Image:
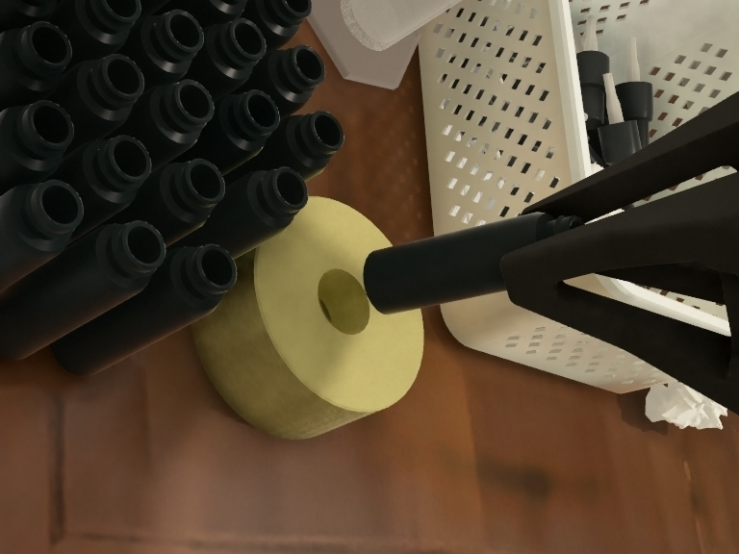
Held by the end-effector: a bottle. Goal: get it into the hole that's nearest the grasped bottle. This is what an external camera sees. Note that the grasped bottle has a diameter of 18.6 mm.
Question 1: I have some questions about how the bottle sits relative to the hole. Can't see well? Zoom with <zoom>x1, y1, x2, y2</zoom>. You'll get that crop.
<zoom>190, 144, 600, 554</zoom>
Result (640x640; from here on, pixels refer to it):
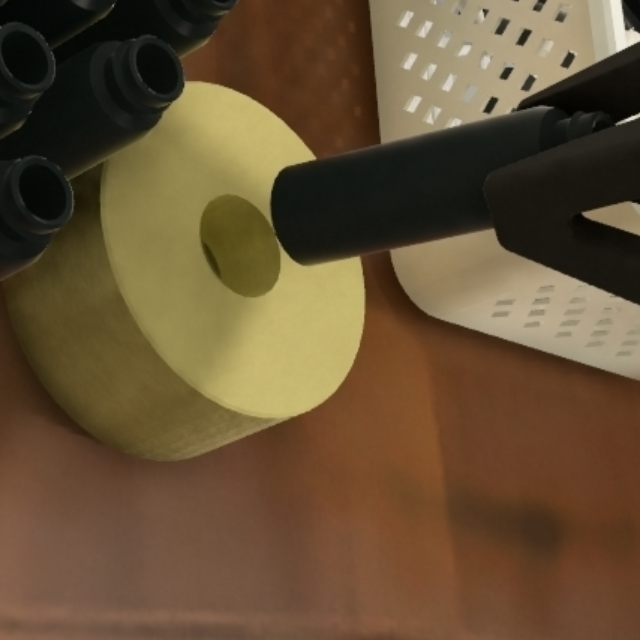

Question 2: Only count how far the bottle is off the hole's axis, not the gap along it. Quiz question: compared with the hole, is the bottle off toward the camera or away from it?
Toward it

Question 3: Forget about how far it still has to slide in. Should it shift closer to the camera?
No

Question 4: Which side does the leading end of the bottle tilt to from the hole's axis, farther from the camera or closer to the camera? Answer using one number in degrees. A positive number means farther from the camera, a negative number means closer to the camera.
-6

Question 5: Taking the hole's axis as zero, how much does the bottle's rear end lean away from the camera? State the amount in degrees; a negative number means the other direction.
6

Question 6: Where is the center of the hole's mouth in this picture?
(240, 245)

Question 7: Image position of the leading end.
(297, 216)

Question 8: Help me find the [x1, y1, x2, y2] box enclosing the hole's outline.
[199, 194, 280, 297]

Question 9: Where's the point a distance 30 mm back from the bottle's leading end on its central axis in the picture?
(436, 185)

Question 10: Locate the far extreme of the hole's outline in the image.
(273, 229)

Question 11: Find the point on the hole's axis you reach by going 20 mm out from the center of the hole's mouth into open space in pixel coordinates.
(312, 210)

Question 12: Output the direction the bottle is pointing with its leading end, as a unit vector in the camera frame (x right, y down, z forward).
[-0.81, 0.18, 0.56]

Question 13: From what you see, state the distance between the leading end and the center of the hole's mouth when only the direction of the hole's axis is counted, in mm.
25.9 mm

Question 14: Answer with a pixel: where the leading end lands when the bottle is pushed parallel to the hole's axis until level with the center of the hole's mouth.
(204, 262)
